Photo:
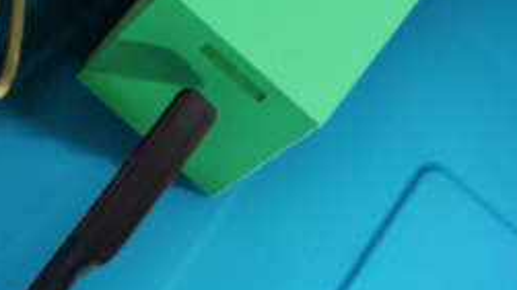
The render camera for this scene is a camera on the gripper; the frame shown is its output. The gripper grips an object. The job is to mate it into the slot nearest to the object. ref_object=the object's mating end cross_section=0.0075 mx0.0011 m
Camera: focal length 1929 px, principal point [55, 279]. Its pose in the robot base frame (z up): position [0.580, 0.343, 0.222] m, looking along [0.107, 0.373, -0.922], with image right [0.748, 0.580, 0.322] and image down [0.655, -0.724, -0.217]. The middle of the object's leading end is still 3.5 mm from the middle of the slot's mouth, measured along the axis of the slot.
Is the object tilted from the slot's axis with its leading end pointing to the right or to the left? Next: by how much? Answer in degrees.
right, 1°

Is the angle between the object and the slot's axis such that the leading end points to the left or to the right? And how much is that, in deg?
right, 1°

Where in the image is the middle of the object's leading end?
[206, 97]

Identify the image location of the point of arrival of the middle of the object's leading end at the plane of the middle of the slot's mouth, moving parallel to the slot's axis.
[223, 76]

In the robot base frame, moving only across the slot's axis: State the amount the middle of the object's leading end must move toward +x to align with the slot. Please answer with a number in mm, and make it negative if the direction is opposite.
0

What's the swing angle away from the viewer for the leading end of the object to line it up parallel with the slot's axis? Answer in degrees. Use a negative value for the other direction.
3

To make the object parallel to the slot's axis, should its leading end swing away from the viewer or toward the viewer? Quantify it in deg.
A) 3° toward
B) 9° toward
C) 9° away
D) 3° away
D

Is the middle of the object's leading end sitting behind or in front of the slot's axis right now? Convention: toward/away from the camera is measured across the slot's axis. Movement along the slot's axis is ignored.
behind

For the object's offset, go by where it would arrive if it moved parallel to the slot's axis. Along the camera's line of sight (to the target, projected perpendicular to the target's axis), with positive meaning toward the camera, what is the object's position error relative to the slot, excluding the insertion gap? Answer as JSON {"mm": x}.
{"mm": -2}

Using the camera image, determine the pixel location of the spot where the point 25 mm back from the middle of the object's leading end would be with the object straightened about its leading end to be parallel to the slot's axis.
[81, 254]

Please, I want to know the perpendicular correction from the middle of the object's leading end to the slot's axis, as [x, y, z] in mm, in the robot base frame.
[0.4, 0.0, 2.2]

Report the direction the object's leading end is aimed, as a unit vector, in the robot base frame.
[0.01, 1.00, 0.05]

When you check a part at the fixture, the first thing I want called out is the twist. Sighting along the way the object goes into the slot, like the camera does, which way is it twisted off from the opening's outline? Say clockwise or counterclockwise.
clockwise

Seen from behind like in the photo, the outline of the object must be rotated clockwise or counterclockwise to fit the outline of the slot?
counterclockwise

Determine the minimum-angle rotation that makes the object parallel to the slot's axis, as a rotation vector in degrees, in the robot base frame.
[-3, 0, 0]

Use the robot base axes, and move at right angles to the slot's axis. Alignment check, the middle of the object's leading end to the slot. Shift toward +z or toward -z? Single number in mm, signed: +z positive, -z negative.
2

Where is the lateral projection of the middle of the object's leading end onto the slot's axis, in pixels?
[216, 94]

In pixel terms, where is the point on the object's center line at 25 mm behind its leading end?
[76, 255]

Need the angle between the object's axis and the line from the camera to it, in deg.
64°

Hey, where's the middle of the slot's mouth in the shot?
[233, 72]

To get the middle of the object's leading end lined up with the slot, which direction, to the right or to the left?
right

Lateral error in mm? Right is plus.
-1 mm

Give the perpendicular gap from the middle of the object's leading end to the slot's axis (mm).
2 mm
